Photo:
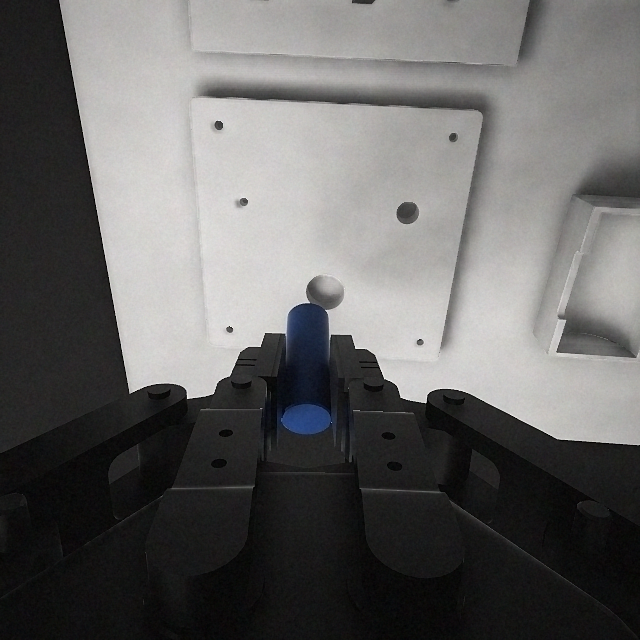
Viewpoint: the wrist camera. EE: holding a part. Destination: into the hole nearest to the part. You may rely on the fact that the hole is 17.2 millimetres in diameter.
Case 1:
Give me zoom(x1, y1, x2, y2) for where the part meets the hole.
zoom(190, 170, 450, 430)
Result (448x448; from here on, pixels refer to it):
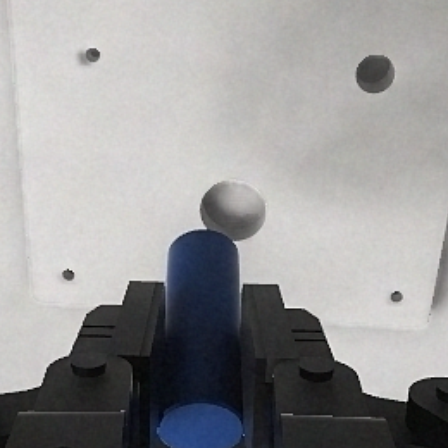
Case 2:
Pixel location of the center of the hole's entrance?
[233, 211]
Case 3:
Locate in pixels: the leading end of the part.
[203, 255]
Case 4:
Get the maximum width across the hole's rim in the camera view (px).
66 px
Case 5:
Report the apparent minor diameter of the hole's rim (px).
60 px
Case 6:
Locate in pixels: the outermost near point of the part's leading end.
[208, 228]
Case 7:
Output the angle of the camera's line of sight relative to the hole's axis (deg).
24 degrees
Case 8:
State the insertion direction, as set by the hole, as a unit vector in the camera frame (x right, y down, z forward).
[0.06, -0.46, 0.89]
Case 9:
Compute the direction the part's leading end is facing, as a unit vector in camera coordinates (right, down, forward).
[-0.01, -0.65, 0.76]
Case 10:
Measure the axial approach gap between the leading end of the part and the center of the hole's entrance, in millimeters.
29.5 mm
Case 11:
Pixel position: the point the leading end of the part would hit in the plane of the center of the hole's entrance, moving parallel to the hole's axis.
[212, 204]
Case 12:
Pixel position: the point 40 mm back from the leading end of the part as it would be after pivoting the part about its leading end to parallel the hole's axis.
[185, 355]
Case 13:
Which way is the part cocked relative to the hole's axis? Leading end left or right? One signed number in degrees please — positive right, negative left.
-6
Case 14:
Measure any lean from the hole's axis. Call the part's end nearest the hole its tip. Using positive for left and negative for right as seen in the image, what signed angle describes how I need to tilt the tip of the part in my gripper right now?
-6°
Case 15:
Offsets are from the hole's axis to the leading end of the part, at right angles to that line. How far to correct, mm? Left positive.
-5.5 mm
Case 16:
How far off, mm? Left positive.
5.5 mm
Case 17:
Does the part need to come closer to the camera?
No.
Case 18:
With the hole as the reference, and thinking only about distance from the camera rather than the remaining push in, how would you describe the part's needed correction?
Further from the camera
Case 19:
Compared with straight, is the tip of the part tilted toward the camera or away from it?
The tip is tilted 12° toward the camera.
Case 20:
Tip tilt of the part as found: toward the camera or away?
As found, the tip is tilted 12° toward the camera.
